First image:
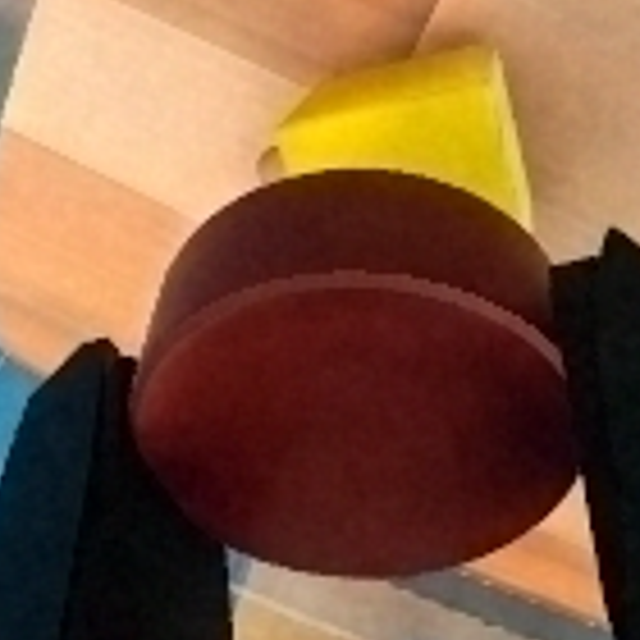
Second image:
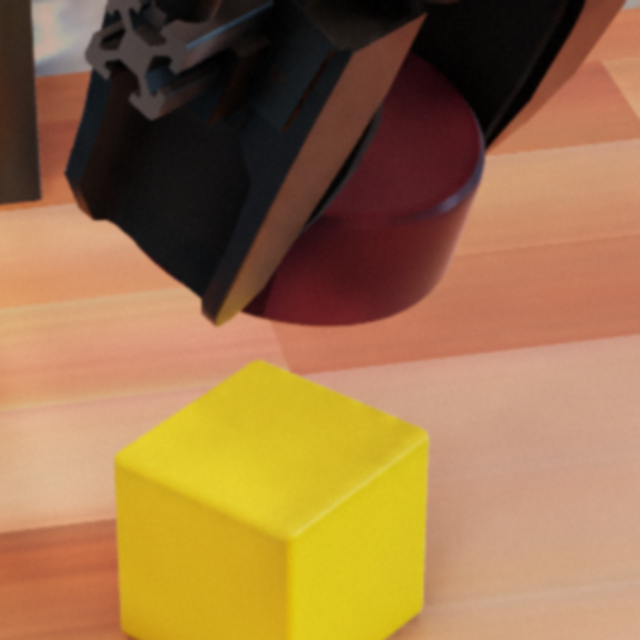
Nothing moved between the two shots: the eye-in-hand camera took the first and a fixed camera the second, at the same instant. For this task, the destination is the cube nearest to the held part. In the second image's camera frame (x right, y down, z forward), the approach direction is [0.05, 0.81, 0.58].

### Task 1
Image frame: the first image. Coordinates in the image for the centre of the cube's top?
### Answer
[404, 205]
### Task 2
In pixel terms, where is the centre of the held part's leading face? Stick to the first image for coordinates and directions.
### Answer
[364, 335]
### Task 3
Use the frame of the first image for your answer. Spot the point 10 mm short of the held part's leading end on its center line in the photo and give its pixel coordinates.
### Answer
[361, 407]
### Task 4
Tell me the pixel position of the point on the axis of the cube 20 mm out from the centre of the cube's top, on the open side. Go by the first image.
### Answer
[383, 264]
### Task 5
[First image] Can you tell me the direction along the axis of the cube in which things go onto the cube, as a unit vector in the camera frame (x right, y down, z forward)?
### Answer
[0.08, -0.42, 0.91]
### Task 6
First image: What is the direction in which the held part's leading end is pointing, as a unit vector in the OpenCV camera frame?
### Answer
[-0.03, -0.64, 0.77]
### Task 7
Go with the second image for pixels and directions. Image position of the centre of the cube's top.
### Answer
[270, 440]
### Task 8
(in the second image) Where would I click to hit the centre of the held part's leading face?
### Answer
[278, 217]
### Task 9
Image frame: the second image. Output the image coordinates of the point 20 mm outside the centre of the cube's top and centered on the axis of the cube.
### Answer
[270, 306]
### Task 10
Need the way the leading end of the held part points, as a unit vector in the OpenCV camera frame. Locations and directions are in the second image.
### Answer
[-0.19, 0.70, 0.69]
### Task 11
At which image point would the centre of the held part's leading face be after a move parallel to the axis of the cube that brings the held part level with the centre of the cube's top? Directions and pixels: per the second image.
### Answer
[279, 448]
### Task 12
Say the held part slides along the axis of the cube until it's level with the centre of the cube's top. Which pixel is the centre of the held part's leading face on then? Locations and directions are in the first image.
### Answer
[402, 219]
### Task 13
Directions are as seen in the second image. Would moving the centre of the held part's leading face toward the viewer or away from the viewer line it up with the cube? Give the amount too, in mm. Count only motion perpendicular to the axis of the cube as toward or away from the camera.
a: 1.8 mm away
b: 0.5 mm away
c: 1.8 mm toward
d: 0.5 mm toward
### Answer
a
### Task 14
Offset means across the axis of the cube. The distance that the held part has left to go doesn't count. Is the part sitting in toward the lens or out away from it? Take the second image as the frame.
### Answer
in
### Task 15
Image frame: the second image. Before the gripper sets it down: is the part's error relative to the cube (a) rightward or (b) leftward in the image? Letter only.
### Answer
a
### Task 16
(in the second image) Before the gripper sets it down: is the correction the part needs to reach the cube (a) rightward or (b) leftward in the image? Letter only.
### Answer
b
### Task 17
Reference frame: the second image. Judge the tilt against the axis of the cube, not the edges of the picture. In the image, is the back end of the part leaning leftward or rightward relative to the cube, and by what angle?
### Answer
Rightward, 14°
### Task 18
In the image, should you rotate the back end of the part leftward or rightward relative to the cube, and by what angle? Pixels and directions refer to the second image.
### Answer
Leftward, 14°
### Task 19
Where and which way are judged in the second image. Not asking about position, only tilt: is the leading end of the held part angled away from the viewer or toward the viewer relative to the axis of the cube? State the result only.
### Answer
Away
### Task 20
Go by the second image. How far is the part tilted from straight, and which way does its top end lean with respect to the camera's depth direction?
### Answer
8 degrees, top end toward the camera
